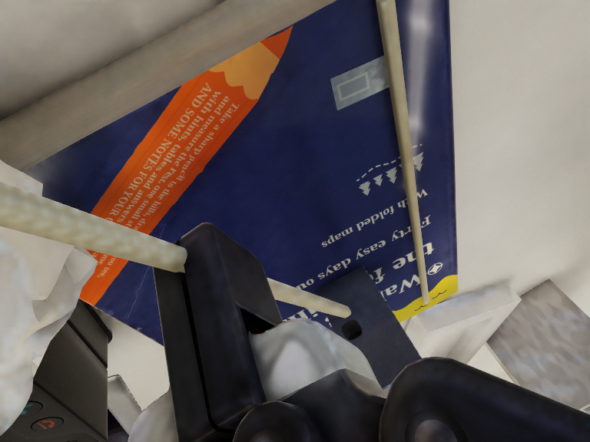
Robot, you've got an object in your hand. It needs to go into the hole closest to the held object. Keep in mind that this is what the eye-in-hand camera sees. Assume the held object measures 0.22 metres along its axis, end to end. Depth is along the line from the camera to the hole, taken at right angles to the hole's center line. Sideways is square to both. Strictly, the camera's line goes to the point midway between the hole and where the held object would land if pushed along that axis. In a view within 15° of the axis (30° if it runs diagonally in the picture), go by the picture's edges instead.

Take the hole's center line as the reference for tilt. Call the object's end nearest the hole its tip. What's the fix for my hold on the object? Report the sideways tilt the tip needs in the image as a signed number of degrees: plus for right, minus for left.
-10°
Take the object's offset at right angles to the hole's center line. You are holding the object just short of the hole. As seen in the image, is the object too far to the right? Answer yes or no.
Yes
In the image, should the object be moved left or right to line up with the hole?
Left
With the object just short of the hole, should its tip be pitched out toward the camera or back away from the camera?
Out toward the camera
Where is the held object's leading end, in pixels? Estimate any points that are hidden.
(345, 311)
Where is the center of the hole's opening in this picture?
(351, 329)
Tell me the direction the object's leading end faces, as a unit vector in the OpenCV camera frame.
[0.36, 0.29, 0.89]
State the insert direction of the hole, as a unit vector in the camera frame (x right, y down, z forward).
[0.32, 0.59, 0.74]
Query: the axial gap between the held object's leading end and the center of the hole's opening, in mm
20.2
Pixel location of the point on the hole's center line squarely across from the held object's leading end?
(343, 314)
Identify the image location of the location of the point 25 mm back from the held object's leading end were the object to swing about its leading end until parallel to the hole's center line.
(333, 288)
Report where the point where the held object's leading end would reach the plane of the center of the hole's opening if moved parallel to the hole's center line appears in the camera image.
(353, 327)
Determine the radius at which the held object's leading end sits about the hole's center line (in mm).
1.6
